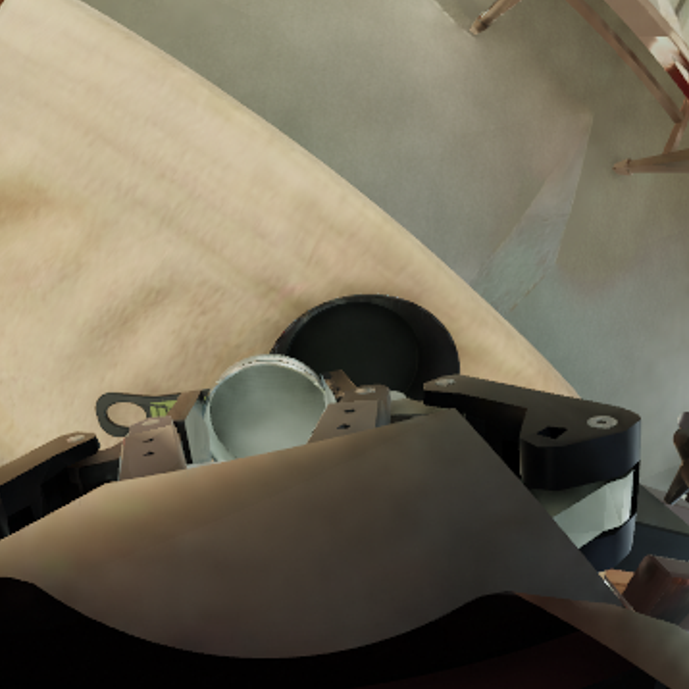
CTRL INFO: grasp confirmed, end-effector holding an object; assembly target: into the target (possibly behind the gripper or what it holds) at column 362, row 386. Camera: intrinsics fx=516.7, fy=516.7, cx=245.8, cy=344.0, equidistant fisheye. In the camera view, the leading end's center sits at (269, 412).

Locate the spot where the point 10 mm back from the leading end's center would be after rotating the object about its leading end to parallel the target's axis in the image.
(269, 423)
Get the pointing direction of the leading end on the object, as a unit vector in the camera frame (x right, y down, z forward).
[0.06, -0.25, 0.97]
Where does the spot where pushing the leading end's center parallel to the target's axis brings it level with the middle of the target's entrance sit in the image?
(271, 370)
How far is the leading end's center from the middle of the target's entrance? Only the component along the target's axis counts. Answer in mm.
52.7 mm
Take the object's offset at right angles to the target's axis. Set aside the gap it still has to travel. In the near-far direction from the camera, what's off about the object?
It's too near the camera.
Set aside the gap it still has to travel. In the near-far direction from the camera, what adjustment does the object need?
Move it farther from the camera.
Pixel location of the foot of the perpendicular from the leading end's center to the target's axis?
(386, 432)
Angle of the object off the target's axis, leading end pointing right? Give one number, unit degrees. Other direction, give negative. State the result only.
+0.4
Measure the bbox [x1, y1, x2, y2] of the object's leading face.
[208, 353, 331, 466]
